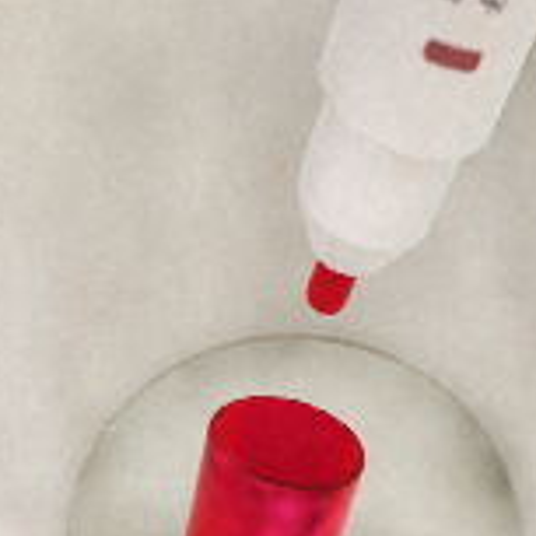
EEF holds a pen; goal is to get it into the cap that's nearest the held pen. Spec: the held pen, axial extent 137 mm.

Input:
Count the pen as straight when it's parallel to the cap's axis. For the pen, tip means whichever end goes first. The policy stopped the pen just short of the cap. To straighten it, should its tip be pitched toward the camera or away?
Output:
Its tip should be pitched toward the camera.

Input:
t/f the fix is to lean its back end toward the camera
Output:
false

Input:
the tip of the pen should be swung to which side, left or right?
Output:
right

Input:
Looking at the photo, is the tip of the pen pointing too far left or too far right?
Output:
It's pointing too far left.
